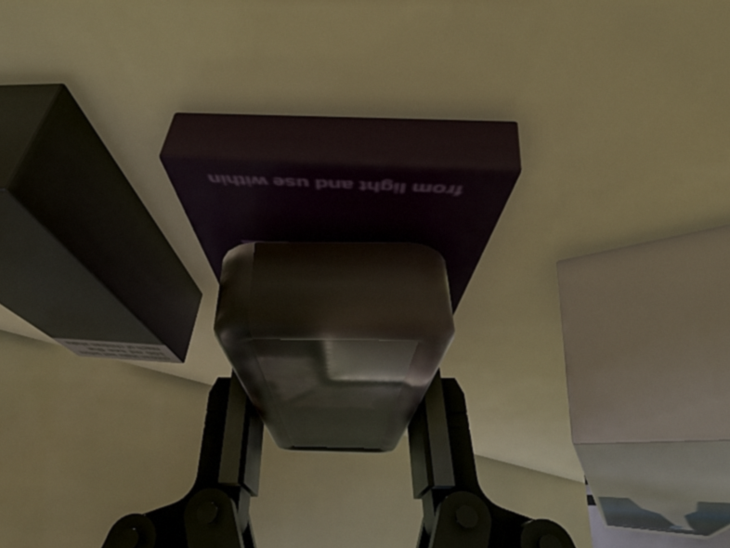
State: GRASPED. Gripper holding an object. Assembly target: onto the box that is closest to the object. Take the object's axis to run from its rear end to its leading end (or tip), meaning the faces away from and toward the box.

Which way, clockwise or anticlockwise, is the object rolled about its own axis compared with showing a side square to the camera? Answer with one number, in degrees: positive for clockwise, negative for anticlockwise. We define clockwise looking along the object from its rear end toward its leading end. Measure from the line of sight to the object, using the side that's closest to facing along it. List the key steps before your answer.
Across its leading end, its midline runs from [262, 348] to [409, 350]
Square to the camera, that would run from [262, 348] to [409, 350]
So it's rolled about 0°
Answer: 0

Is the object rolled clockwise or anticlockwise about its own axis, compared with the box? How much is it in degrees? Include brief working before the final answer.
Across its leading end, its midline runs from [262, 348] to [409, 350]
Matched to the box, that would run from [262, 348] to [410, 349]
So it's rolled about 1° clockwise
Answer: 1° clockwise

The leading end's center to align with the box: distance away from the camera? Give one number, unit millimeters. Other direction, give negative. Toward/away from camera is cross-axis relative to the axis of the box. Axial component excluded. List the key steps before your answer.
Leading end at [335, 349], box at [336, 341]
Gap along the axis ≈ 5.7 mm
Pushed straight on, it lands at [337, 332]
Its miss has a component of 9.1 px nearer to the camera
Scale that way ≈ 1.39 px/mm
Offset = 9.1 / 1.39 = 6.5 mm
Answer: 6.5

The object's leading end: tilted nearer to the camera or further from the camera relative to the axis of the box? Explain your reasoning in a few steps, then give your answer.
Leading end at [335, 349]
20 mm back along its center line: [334, 412]
If it were straight, that would be at [328, 412]
The difference has a component of 0.6 px nearer to the camera
At about 0.97 px/mm, that's 0.6 / 0.97 = 0.6 mm
Its rear end leans asin(0.6 / 20) = 2° that way, so its leading end points further from the camera
Answer: further

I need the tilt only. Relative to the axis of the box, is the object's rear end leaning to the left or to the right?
right

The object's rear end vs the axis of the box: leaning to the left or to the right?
right

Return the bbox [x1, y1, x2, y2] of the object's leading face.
[222, 236, 451, 403]

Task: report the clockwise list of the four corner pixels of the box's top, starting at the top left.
[147, 153], [526, 169], [408, 413], [272, 399]

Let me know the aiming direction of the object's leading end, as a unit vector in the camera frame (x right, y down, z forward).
[0.03, -0.91, 0.42]

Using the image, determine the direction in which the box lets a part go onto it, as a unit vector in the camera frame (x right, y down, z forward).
[0.12, -0.91, 0.39]

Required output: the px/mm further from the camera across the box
1.3
